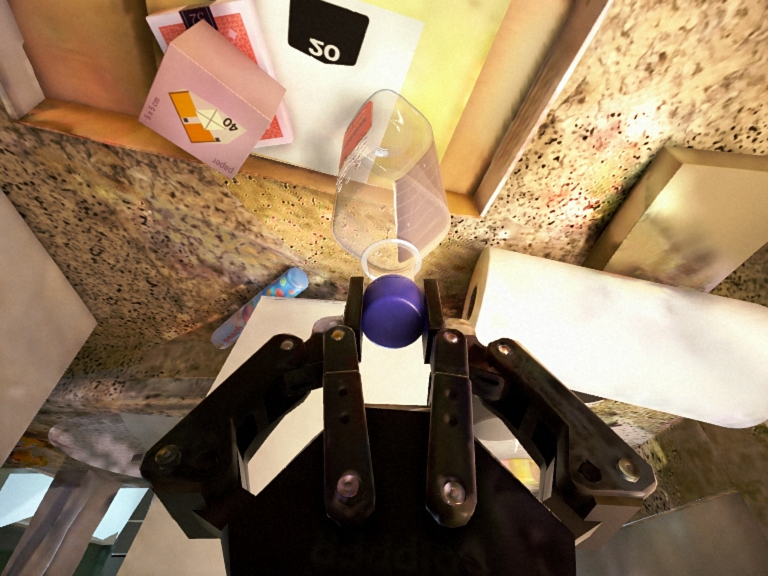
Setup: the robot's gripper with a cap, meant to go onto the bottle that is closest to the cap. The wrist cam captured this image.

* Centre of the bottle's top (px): [391, 288]
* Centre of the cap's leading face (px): [392, 299]
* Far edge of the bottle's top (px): [392, 302]
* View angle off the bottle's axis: 48°
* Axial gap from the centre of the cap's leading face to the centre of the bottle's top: 8.3 mm
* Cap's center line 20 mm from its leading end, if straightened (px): [393, 333]
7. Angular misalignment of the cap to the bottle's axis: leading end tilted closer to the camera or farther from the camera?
Farther
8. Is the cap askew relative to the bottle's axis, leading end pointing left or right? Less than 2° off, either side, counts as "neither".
neither
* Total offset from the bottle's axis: 0.9 mm
